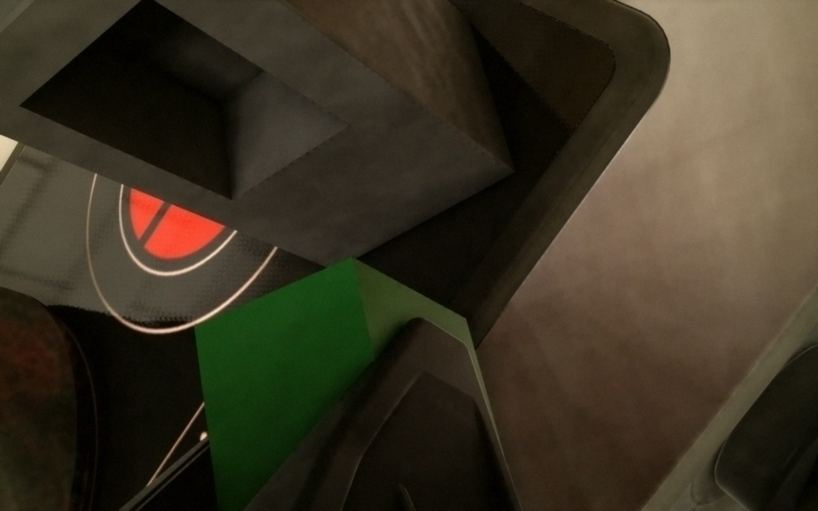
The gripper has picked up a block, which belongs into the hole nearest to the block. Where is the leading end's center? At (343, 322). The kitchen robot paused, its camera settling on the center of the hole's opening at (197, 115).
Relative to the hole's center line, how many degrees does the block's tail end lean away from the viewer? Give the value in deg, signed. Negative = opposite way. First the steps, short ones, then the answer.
If it were straight, the block would be seen about 66° from end-on
It's seen about 70° from end-on
Its tail end leans 70 - 66 = 4° away from the viewer, so its leading end points toward the viewer
So: 4
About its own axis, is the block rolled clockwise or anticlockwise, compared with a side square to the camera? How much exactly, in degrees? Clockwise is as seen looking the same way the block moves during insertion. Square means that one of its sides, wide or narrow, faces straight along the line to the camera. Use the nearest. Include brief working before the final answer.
Across its leading end, its midline runs from (274, 350) to (416, 291)
Square to the camera, that would run from (259, 340) to (425, 304)
So it's rolled about 27° anticlockwise
So: 27 degrees anticlockwise
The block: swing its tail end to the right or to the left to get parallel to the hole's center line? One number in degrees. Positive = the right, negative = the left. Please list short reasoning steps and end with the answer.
Leading end at (343, 322)
10 mm back along its center line: (356, 383)
If it were straight, that would be at (353, 382)
The difference has a component of 2.7 px to the right
At about 6.66 px/mm, that's 2.7 / 6.66 = 0.4 mm
Its tail end leans asin(0.4 / 10) = 2° that way, so its leading end points to the left
So: -2
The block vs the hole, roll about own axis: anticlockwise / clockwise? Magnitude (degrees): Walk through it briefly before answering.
Across its leading end, its midline runs from (274, 350) to (416, 291)
Matched to the hole, that would run from (281, 352) to (410, 289)
So it's rolled about 8° clockwise
So: 8 degrees clockwise
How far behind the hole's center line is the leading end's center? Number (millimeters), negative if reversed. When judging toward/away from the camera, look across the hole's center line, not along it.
17.1
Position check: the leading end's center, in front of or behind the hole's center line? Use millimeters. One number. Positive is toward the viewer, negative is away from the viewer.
-17.1
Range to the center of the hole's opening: 12.8 cm
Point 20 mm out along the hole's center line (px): (207, 229)
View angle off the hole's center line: 51 degrees
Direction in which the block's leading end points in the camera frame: [-0.23, -0.89, 0.40]
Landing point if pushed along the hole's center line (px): (316, 167)
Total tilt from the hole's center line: 4 degrees
